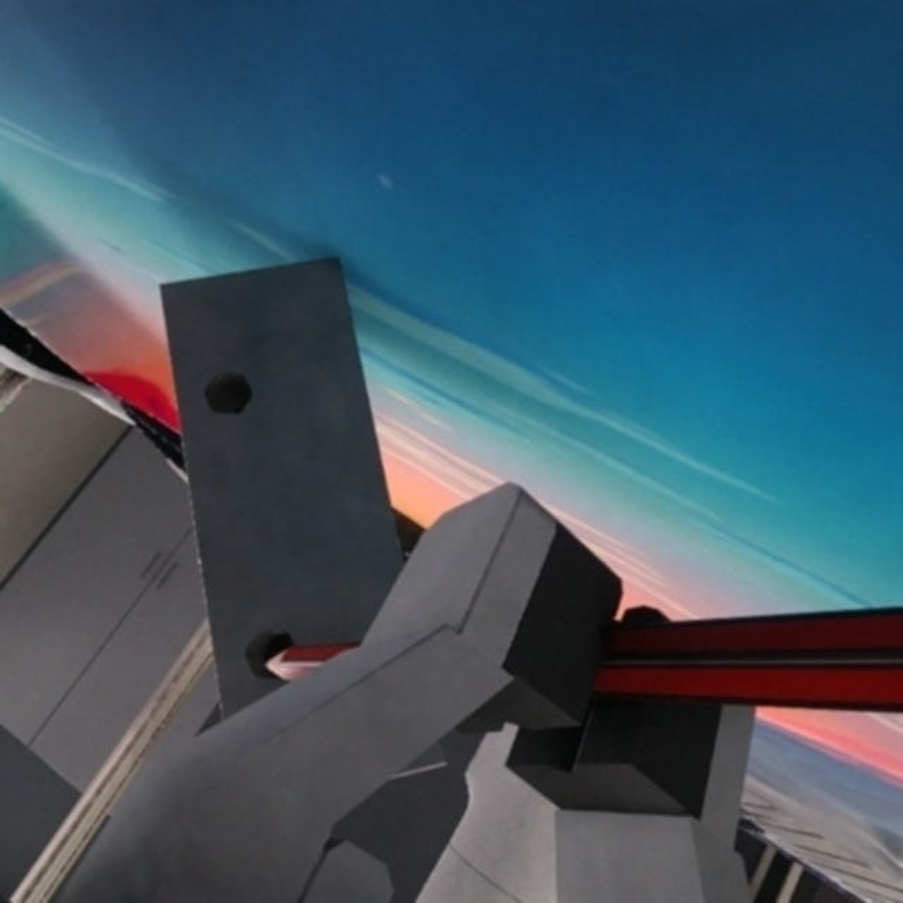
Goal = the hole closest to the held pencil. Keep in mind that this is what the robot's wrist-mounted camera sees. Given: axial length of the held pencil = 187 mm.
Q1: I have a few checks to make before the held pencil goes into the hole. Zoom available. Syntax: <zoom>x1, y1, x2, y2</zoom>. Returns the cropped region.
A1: <zoom>150, 590, 340, 780</zoom>
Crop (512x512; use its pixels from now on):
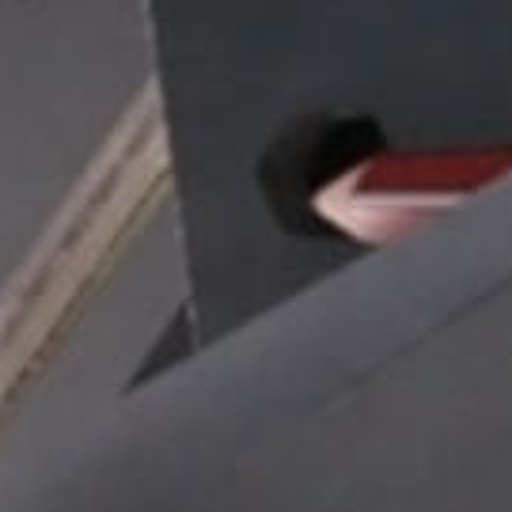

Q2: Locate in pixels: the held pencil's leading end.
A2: x=313, y=201

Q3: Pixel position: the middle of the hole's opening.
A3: x=327, y=171

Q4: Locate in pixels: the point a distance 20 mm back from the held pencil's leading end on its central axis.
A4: x=403, y=200

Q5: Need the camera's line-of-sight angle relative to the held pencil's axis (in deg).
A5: 18 degrees

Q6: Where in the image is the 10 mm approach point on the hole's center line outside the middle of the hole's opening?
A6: x=309, y=170

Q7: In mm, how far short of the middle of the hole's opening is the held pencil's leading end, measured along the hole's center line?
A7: Unclear when looking along the axis: about 0 to 19 mm. A look from the side would settle it.

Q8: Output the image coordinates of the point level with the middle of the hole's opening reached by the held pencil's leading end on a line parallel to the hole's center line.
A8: x=328, y=200

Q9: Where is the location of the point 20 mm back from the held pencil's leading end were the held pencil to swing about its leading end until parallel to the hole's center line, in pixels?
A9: x=271, y=201

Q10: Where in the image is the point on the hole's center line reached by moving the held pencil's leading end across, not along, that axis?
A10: x=312, y=170

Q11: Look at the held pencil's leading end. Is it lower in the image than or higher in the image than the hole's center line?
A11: Lower
